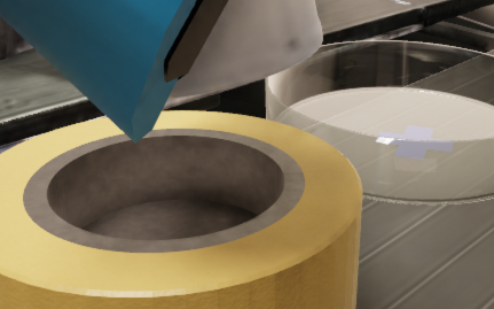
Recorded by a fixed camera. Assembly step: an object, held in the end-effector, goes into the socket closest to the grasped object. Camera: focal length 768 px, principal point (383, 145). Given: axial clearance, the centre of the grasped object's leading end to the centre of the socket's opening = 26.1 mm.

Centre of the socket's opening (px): (170, 180)
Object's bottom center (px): (204, 58)
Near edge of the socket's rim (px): (169, 239)
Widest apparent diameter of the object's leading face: 248 px
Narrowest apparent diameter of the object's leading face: 63 px
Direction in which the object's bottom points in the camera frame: [0.13, 0.91, 0.40]
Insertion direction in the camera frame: [-0.07, 0.91, 0.41]
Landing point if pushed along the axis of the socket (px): (208, 195)
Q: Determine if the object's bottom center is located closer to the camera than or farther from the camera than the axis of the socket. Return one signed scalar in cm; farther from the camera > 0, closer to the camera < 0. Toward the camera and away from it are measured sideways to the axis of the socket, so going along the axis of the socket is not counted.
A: -0.7
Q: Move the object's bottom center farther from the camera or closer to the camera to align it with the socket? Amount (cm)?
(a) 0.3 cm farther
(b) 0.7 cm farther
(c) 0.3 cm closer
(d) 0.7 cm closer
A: b
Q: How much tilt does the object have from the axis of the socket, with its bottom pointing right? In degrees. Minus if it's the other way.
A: 10
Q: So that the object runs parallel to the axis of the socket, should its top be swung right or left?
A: Right
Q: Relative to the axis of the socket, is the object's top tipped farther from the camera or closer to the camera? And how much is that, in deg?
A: Farther, 3°
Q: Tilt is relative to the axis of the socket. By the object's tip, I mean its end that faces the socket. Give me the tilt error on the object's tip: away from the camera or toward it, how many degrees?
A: Toward the camera, 3°
